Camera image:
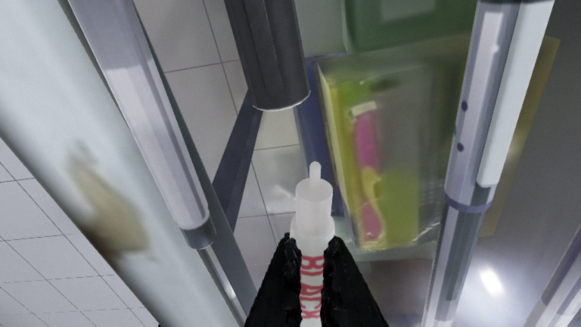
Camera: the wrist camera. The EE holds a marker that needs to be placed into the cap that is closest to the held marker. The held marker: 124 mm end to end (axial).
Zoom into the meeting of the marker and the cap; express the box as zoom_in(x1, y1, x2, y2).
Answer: zoom_in(190, 10, 450, 270)
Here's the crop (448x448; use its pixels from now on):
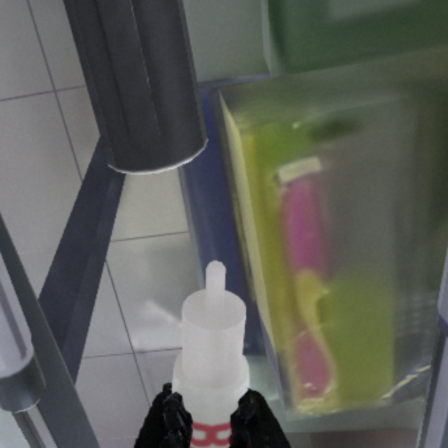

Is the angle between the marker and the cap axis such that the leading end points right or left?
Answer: right

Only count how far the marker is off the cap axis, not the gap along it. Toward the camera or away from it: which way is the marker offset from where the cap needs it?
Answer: Toward

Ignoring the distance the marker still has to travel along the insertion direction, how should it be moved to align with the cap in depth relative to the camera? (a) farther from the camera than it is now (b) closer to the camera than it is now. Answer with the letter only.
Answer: a

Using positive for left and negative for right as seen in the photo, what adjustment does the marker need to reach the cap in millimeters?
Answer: +4 mm

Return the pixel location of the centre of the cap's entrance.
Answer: [157, 151]

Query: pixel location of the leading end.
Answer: [216, 262]

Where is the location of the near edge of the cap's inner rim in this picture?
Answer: [159, 170]

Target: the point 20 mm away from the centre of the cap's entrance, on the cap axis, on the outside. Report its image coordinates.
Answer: [191, 301]

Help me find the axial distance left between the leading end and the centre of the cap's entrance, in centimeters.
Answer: 1.3 cm

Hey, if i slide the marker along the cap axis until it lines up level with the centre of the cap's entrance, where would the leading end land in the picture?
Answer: [197, 157]

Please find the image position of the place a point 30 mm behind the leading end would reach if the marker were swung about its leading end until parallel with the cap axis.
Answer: [246, 431]
